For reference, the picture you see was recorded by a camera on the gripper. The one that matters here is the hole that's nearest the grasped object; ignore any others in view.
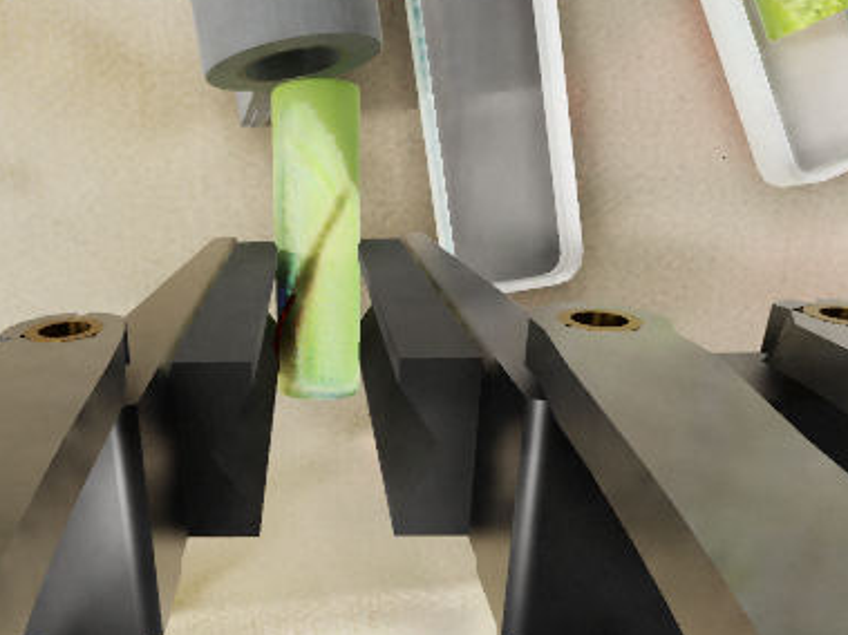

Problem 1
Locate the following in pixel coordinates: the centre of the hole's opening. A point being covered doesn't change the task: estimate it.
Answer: (293, 65)
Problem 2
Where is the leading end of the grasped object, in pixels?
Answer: (315, 88)
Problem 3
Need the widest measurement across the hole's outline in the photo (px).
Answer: 100 px
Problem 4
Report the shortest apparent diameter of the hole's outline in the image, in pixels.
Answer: 27 px
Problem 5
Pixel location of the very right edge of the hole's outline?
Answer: (343, 55)
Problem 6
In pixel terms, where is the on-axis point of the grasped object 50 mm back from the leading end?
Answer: (319, 381)
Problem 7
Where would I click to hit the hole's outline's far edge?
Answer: (295, 77)
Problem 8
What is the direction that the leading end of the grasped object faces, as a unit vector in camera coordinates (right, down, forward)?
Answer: [-0.02, -0.99, -0.15]
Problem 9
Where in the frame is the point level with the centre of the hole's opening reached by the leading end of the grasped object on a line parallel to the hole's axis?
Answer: (312, 69)
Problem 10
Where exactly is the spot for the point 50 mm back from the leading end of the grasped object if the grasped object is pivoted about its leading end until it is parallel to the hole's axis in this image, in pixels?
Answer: (358, 377)
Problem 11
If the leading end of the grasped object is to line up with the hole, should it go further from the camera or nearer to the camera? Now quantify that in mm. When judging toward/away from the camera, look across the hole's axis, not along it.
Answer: Nearer, 4.8 mm
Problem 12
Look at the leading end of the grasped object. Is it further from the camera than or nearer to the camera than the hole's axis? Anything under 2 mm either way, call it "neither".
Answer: Further
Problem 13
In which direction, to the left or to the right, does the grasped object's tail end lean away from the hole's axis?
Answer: Left
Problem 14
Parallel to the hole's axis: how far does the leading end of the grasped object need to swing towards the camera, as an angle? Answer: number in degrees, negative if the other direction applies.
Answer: 1
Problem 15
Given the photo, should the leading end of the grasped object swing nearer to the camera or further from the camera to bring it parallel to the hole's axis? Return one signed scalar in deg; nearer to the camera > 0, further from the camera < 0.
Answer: 1
